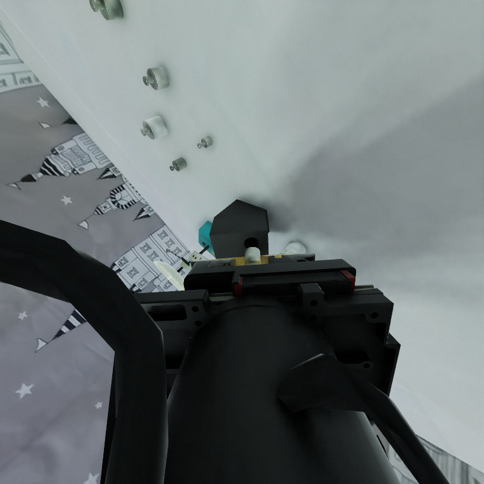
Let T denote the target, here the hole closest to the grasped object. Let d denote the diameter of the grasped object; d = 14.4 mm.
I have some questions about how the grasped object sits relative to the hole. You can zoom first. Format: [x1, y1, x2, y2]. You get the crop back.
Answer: [200, 200, 300, 300]
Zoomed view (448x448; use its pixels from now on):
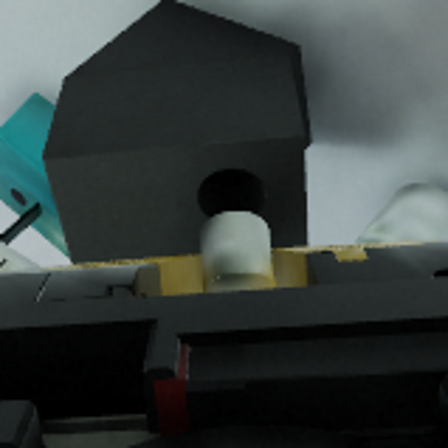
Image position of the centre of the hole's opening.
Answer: (231, 196)
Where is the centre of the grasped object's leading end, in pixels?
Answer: (233, 230)
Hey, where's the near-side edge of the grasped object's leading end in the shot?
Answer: (232, 209)
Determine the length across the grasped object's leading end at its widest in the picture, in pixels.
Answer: 69
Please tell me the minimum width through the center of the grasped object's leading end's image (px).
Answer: 40
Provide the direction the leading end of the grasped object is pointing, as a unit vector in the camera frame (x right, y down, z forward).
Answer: [-0.03, -0.78, 0.63]
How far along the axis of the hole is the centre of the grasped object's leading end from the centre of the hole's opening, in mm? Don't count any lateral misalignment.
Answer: 9.3 mm
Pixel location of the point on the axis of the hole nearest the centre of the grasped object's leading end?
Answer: (233, 224)
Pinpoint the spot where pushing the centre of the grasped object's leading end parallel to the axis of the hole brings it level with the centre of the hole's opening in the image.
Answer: (232, 202)
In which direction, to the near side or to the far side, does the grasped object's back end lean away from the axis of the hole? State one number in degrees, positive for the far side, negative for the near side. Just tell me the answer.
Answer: +14
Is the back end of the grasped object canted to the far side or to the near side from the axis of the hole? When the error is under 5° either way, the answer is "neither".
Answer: Far side
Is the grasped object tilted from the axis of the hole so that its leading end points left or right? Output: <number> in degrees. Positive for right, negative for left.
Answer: -1
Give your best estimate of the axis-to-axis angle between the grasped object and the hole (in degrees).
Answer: 14
